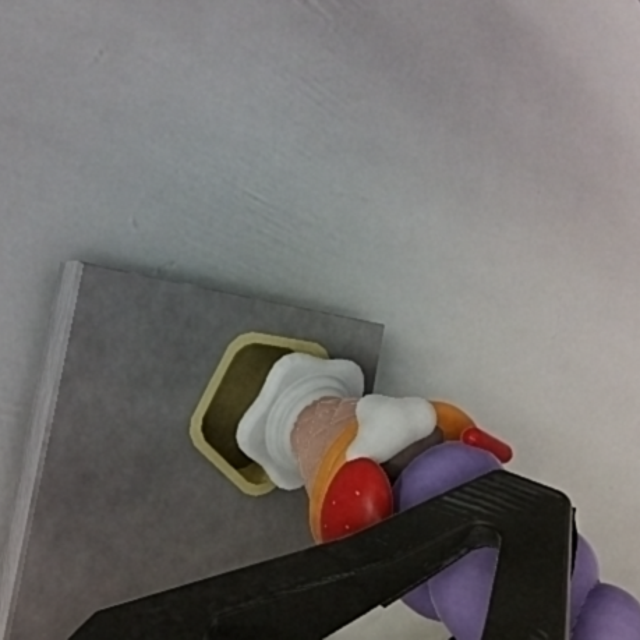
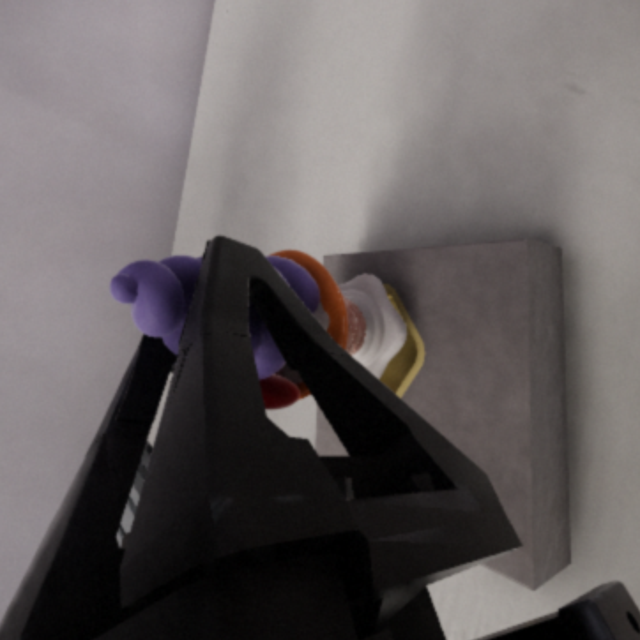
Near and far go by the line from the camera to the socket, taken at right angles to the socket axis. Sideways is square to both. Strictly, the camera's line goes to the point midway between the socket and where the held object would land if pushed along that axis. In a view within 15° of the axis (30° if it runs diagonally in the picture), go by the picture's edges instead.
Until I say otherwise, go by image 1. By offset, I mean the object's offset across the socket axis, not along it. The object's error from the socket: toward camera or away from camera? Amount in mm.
Away from camera, 6 mm.
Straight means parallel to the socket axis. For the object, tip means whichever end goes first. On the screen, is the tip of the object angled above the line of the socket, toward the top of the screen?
Yes
